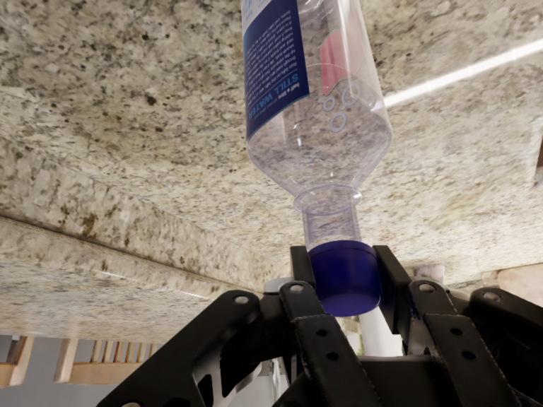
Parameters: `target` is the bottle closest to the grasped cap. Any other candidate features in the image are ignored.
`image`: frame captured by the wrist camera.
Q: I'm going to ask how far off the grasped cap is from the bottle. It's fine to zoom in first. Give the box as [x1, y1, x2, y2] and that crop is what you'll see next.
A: [290, 230, 400, 340]
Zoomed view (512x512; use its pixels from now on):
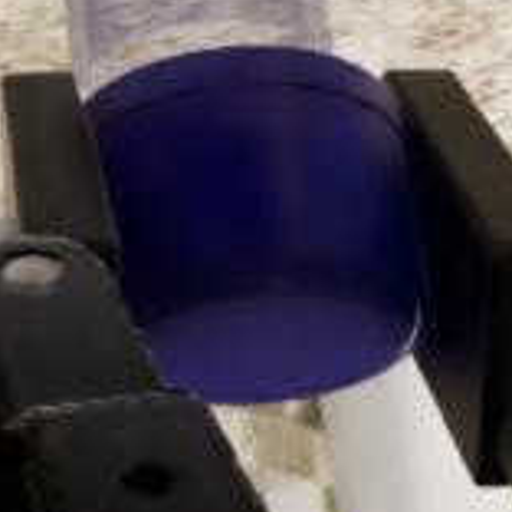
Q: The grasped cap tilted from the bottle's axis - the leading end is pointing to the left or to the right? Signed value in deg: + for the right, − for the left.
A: 0
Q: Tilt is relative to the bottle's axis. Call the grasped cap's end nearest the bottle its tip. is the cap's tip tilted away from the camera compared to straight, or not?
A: yes
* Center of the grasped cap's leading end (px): (228, 129)
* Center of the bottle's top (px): (201, 61)
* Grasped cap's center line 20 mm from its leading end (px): (256, 331)
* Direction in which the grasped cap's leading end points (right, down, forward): [-0.01, -0.80, 0.60]
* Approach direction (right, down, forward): [-0.06, -0.90, 0.43]
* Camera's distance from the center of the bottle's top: 16.7 cm
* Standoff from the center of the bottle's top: 6 mm
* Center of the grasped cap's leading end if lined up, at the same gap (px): (210, 126)
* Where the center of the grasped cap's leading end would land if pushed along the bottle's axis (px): (219, 65)
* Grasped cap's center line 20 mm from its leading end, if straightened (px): (260, 344)
